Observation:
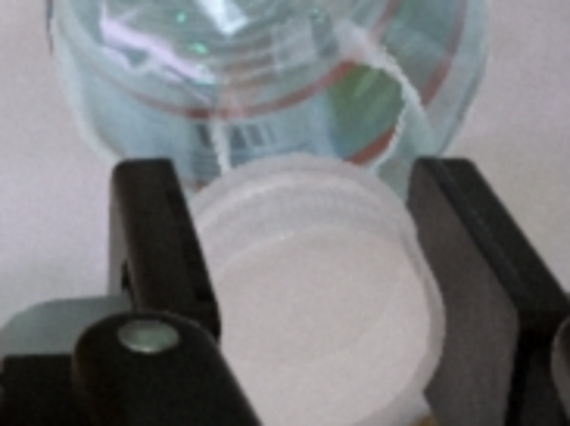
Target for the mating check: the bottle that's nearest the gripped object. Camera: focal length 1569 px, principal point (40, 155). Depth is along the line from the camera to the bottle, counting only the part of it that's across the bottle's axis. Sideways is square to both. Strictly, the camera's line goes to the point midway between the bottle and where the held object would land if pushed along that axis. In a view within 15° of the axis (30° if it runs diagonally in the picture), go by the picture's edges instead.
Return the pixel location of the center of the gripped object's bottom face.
(288, 272)
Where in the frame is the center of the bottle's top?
(330, 159)
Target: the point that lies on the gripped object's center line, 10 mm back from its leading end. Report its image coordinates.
(305, 319)
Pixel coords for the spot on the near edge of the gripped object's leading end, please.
(242, 163)
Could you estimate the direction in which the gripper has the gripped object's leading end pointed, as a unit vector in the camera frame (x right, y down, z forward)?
[-0.02, -0.42, 0.91]
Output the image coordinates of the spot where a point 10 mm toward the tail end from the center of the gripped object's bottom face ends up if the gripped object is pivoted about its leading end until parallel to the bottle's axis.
(304, 316)
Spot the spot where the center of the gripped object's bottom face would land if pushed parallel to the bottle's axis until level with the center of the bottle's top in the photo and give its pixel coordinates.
(266, 209)
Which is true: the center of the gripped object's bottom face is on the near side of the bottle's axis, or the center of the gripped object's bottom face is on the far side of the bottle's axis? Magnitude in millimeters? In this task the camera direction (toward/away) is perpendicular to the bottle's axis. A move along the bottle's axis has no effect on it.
2.9 mm to the far side
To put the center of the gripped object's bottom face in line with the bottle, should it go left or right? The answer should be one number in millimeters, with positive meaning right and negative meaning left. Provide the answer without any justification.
9.0
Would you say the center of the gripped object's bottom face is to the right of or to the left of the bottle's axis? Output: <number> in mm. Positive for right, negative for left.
-9.0
